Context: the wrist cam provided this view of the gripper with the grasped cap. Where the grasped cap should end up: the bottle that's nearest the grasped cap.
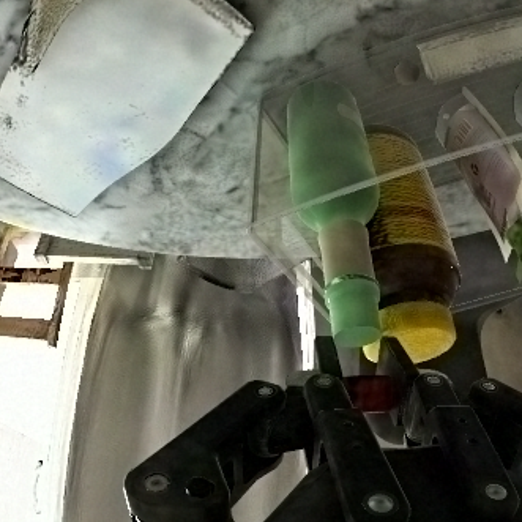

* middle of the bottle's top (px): x=357, y=337
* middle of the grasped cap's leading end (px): x=361, y=378
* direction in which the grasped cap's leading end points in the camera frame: [0.00, -0.96, 0.27]
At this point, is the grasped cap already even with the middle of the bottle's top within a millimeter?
no
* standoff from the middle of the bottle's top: 23 mm
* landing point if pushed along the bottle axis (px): x=354, y=324
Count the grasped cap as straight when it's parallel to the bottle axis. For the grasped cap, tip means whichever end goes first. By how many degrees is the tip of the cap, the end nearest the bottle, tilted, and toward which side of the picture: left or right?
4° to the right
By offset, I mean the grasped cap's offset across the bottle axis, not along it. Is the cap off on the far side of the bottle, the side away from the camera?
No
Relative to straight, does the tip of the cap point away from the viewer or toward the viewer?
toward
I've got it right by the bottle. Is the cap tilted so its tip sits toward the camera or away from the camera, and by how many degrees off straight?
Tip toward the camera, 14°
